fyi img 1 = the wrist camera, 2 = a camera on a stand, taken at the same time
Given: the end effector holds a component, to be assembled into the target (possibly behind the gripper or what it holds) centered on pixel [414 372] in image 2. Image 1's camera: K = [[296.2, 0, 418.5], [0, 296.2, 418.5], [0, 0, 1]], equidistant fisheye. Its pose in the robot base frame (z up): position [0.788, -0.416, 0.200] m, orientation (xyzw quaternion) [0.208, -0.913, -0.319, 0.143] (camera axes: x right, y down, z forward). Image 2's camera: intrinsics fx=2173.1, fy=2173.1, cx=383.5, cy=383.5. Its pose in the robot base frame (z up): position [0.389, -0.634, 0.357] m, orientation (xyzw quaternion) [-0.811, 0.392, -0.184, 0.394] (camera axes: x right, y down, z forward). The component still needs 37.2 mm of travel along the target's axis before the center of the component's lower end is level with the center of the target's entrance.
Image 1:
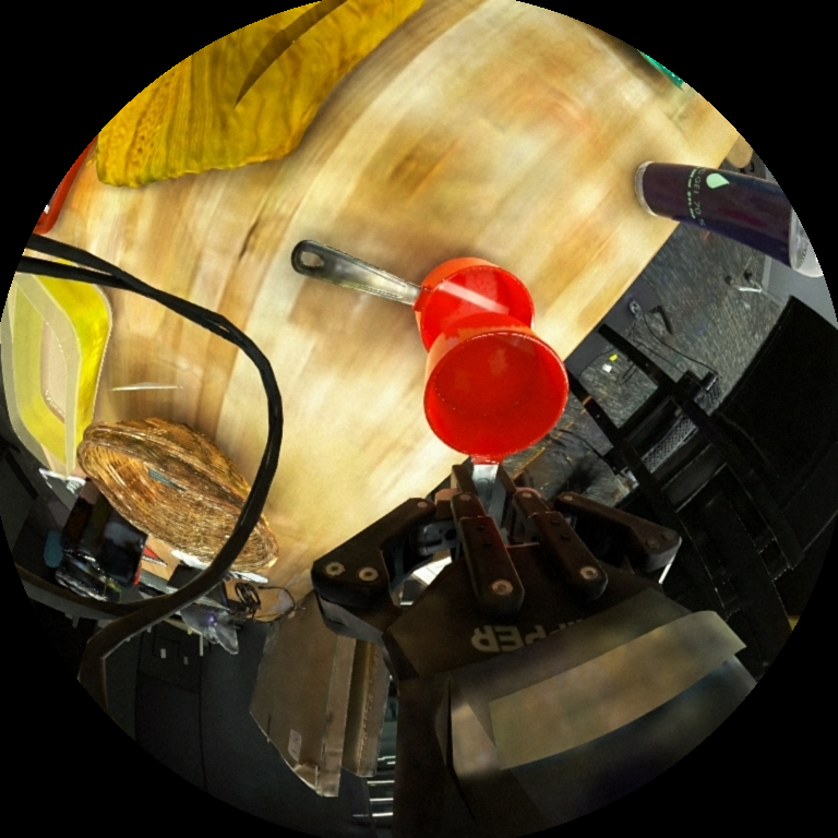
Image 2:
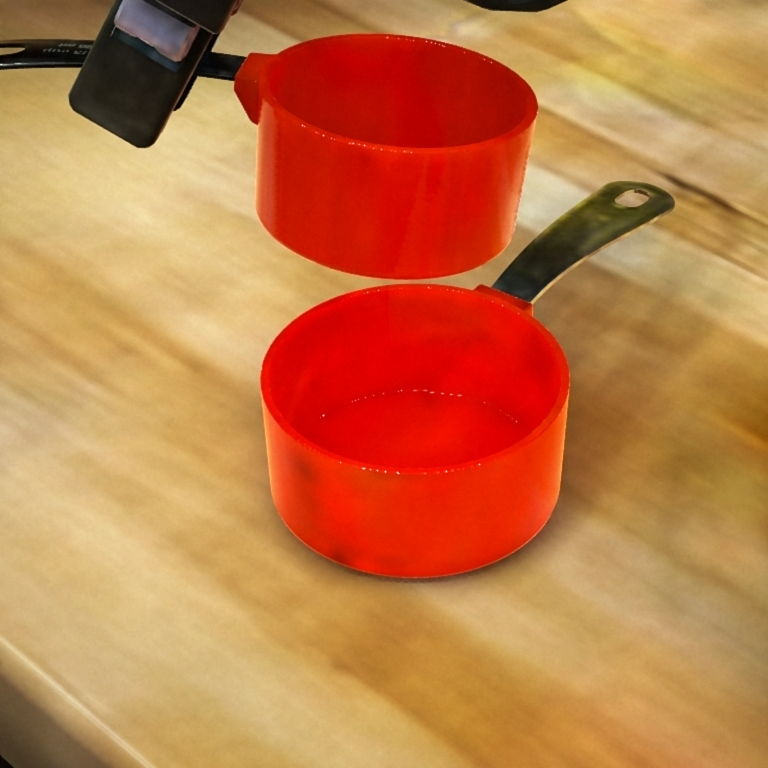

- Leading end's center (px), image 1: (485, 368)
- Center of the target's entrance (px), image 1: (480, 324)
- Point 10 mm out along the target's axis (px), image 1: (485, 331)
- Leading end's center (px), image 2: (383, 219)
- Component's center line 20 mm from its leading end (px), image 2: (392, 140)
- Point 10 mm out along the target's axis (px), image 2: (414, 339)
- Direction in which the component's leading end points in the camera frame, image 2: [-0.10, 0.85, 0.52]
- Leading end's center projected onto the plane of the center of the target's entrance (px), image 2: (385, 348)
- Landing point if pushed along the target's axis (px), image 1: (466, 337)
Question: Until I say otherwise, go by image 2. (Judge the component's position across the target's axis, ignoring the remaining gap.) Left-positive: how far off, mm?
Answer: 6.9 mm
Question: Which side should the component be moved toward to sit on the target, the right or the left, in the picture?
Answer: right
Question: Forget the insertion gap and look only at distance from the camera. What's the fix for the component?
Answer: Move it toward the camera.
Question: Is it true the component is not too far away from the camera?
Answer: No
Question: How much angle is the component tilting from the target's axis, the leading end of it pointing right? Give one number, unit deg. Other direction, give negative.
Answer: -6.2
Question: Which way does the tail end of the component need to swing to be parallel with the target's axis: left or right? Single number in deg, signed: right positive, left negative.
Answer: -6.2
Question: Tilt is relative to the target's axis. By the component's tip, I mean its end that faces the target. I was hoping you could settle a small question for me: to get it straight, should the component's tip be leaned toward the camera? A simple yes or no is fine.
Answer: No
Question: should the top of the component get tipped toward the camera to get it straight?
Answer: yes
